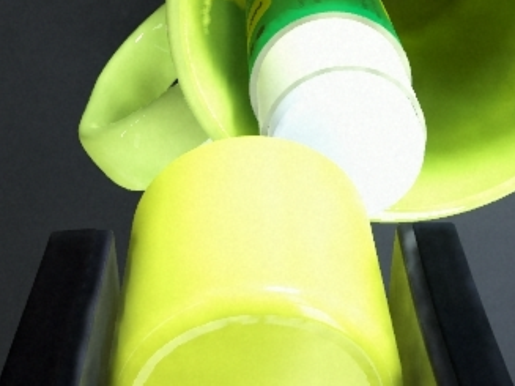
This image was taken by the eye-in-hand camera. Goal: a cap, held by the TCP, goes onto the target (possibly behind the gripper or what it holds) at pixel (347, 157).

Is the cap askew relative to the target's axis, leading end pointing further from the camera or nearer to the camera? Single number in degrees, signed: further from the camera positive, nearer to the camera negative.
-0.7
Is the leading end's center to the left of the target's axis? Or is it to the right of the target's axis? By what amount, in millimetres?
14.9 mm left
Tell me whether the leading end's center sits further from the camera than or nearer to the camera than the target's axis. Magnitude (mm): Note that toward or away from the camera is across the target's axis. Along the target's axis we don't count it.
4.1 mm nearer
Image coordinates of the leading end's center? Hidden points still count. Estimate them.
(251, 238)
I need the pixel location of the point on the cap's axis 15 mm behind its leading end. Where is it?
(253, 316)
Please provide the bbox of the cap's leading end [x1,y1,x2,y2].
[132, 135, 369, 329]
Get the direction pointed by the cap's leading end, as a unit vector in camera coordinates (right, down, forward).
[-0.07, -0.44, 0.90]
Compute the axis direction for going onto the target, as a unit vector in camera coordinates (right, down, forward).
[-0.07, -0.42, 0.90]
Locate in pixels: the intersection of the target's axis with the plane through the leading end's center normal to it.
(368, 248)
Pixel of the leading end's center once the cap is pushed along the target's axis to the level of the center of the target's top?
(249, 147)
